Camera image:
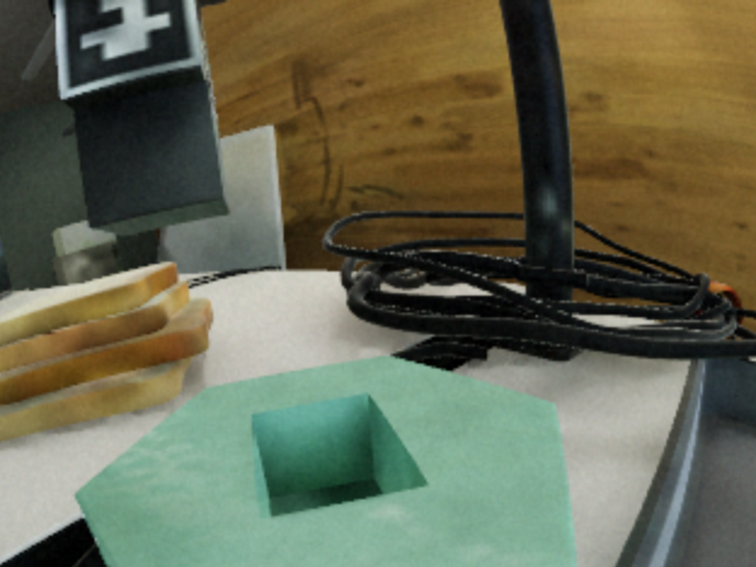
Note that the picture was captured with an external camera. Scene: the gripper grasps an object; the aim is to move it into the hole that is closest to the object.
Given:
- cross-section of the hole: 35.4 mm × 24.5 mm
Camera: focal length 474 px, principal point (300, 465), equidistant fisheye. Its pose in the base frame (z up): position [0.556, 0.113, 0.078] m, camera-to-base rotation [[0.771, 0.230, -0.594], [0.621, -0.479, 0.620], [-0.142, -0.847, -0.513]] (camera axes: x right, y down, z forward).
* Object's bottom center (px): (166, 219)
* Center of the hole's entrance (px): (324, 443)
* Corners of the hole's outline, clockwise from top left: (250, 414), (368, 392), (430, 485), (258, 519)
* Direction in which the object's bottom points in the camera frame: [0.13, 0.90, 0.41]
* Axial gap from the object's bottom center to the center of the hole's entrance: 40.4 mm
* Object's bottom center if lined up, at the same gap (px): (289, 195)
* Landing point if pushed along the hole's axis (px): (217, 442)
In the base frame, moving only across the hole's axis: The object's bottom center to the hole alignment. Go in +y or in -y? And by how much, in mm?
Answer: +y, 8.0 mm
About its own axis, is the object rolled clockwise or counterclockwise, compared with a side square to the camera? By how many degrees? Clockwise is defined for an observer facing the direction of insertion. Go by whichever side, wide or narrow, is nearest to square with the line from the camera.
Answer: Clockwise, 9°
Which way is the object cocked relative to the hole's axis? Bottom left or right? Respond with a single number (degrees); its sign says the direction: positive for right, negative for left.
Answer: -1
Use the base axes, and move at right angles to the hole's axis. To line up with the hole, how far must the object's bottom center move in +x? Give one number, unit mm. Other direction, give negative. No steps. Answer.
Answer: 18.6
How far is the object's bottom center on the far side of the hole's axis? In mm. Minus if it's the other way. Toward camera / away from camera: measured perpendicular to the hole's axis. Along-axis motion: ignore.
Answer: 8.3
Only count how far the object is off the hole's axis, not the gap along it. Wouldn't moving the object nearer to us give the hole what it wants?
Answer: Yes
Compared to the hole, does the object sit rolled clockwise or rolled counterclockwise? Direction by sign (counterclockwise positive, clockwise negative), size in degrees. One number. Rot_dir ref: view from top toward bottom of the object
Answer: -1
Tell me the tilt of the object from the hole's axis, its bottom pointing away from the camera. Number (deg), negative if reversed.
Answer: -6
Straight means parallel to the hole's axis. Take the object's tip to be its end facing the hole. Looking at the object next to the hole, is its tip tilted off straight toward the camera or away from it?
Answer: Its tip is tilted off toward the camera.
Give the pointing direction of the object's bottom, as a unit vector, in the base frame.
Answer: [0.06, -0.09, -0.99]
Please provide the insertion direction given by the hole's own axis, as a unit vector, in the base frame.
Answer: [0.00, 0.00, -1.00]
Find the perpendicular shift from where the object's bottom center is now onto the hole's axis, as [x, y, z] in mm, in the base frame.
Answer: [18.6, 8.0, 0.0]
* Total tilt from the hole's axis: 7°
